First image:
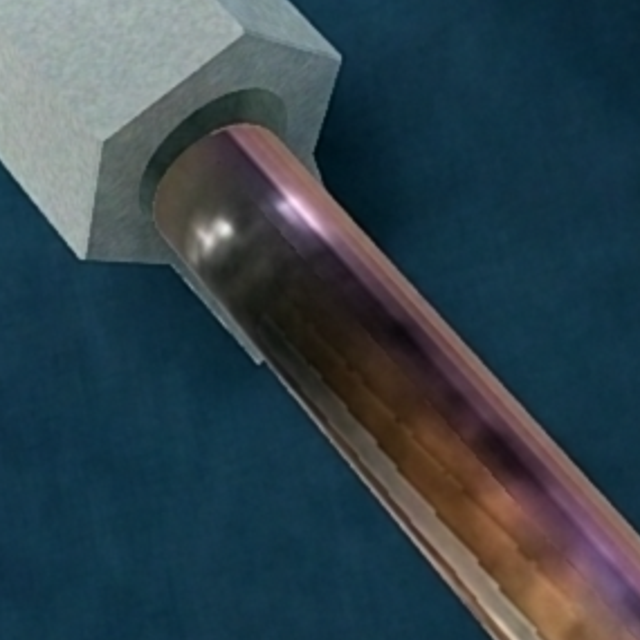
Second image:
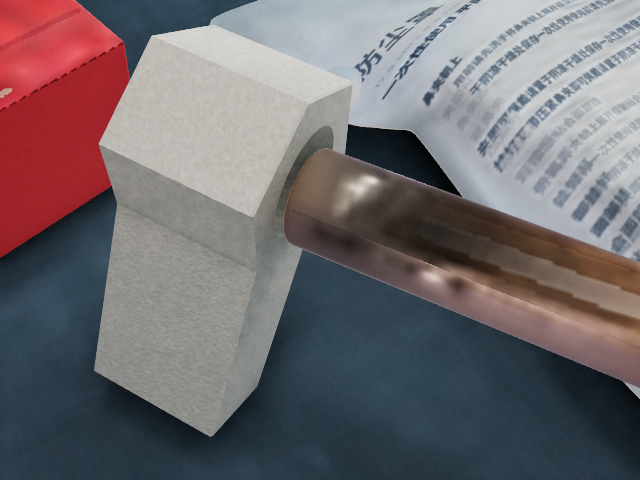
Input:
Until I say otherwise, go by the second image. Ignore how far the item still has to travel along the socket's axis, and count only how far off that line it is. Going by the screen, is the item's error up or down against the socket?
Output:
The error is down on the screen.
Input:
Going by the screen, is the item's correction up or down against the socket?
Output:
The correction is up on the screen.
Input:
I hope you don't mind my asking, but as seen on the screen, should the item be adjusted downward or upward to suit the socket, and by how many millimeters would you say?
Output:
Upward, 2.7 mm
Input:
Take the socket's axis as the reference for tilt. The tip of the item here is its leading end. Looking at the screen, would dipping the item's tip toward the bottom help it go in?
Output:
No
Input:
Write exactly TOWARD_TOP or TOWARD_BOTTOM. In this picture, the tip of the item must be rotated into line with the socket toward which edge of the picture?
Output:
TOWARD_TOP
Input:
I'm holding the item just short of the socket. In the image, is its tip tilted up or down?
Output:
Down
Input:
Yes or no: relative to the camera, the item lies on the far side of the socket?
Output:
No
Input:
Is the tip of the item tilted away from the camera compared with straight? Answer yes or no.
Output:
yes
